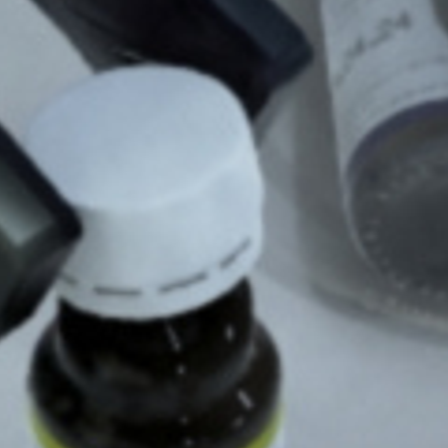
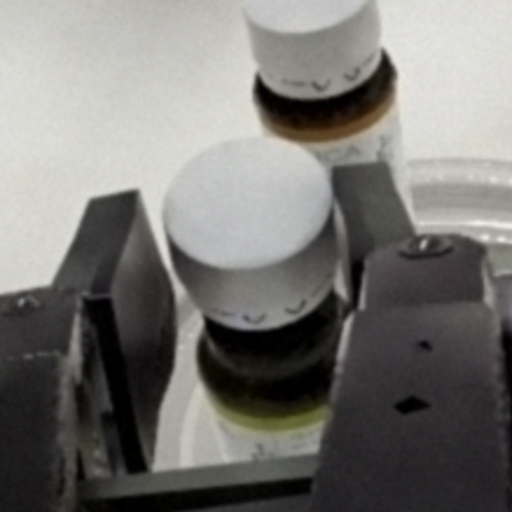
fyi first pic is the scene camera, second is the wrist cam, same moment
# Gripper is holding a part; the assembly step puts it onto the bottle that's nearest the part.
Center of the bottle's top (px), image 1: (155, 299)
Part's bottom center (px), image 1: (152, 247)
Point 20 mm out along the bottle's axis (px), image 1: (154, 142)
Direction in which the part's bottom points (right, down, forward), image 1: [0.14, 0.78, 0.60]
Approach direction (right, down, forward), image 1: [0.01, 0.75, 0.67]
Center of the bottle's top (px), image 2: (267, 298)
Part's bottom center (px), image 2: (259, 264)
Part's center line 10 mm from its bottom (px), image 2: (250, 217)
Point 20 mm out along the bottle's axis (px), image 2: (240, 188)
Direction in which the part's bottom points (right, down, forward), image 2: [0.15, 0.57, 0.81]
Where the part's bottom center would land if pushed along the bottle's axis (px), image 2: (268, 299)
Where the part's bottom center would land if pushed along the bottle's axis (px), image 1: (152, 299)
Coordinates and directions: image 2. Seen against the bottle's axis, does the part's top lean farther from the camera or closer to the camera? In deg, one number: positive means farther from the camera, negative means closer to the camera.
-9
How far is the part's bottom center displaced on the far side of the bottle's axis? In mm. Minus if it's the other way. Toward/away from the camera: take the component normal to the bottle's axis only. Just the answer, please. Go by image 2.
-0.2
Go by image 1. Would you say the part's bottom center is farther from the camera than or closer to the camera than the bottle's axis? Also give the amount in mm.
Farther, 0.1 mm
